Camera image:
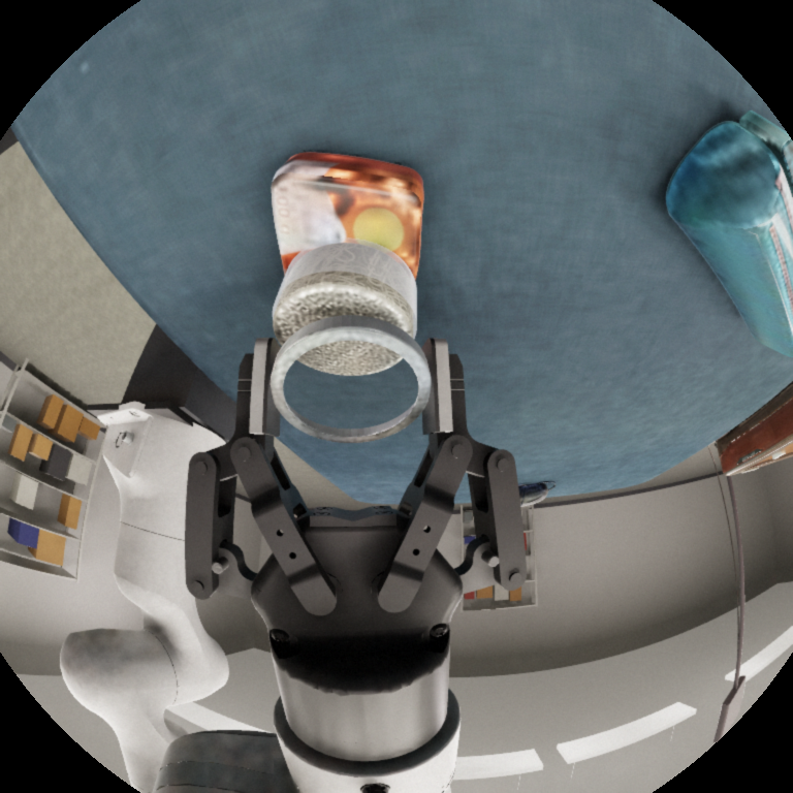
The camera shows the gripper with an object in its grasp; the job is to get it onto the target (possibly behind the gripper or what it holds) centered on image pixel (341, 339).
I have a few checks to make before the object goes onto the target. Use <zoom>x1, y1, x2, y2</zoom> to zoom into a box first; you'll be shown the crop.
<zoom>190, 260, 430, 500</zoom>
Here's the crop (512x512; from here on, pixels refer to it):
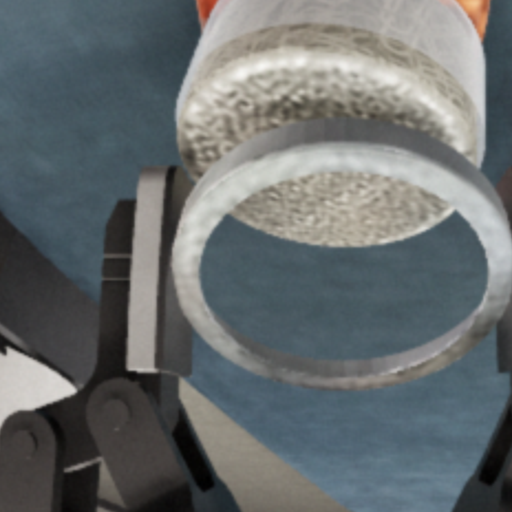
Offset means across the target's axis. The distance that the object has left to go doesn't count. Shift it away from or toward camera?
Toward
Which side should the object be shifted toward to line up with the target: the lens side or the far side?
the lens side
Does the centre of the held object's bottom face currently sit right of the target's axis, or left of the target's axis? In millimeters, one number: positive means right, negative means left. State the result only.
5.9
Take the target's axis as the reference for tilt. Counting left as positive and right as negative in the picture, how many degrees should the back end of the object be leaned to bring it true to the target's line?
4°
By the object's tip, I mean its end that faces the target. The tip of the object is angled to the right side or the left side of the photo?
It is angled to the left side.
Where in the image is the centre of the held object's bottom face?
(343, 260)
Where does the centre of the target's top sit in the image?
(324, 169)
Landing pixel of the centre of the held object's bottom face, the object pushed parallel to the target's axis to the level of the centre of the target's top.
(350, 205)
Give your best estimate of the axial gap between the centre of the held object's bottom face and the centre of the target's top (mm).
12.5 mm
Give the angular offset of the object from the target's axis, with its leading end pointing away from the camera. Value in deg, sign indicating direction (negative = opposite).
16
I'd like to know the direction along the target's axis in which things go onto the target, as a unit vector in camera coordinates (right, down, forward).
[0.03, -0.87, 0.48]
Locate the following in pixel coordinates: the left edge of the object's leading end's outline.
(178, 247)
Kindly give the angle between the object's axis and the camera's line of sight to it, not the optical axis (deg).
44 degrees
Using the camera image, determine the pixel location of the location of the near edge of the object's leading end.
(363, 117)
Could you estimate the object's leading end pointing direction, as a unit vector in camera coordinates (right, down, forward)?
[-0.10, -0.72, 0.69]
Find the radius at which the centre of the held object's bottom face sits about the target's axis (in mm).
11.9 mm
